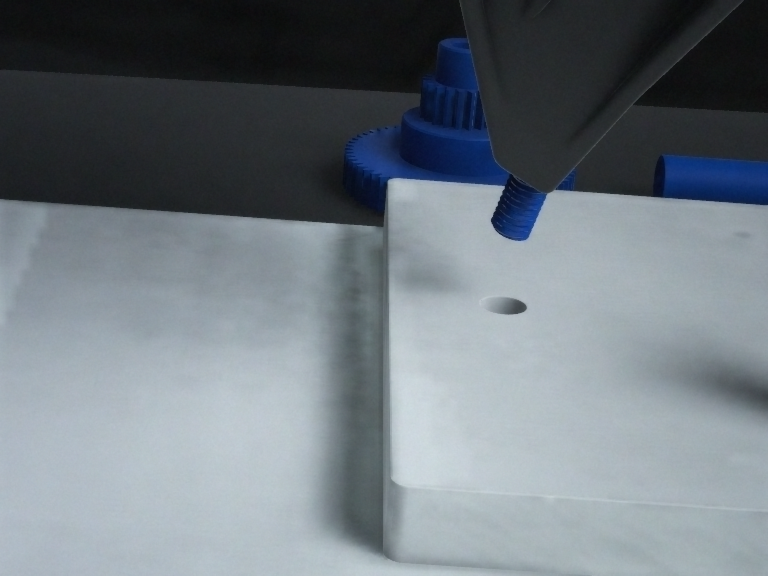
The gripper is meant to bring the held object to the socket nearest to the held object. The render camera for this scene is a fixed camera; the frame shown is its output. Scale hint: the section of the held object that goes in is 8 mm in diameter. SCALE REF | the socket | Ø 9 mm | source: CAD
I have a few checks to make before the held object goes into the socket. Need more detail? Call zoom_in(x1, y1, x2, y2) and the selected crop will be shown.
zoom_in(380, 150, 580, 350)
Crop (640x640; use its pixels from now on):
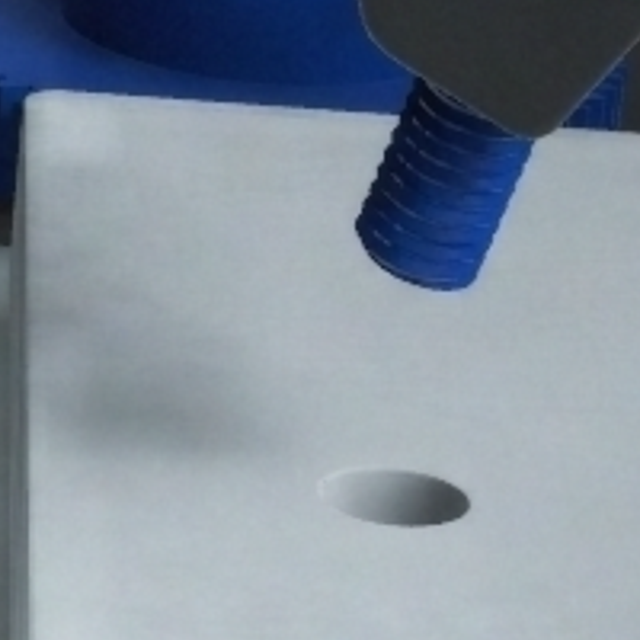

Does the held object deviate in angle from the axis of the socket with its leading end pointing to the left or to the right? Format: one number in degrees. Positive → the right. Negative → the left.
-14.3

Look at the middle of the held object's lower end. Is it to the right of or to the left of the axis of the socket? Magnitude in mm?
0 mm

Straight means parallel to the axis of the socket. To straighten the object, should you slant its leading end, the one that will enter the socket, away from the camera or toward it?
toward

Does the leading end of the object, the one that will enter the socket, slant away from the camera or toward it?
away

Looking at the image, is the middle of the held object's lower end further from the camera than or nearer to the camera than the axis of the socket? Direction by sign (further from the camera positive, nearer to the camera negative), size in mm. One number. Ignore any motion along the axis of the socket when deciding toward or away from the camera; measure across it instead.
0

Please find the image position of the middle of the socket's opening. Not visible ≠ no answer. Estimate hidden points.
(394,495)

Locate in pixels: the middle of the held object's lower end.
(414,252)

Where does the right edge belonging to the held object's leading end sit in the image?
(479,274)

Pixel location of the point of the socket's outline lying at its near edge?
(391,523)

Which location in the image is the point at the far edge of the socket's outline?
(397,467)

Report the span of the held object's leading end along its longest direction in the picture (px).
134 px

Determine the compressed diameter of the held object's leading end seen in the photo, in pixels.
66 px

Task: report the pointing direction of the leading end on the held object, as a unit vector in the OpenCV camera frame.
[-0.30, 0.78, 0.55]

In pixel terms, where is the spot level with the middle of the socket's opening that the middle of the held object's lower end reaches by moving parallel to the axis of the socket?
(387,494)

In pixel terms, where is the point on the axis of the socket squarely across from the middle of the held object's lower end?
(422,252)
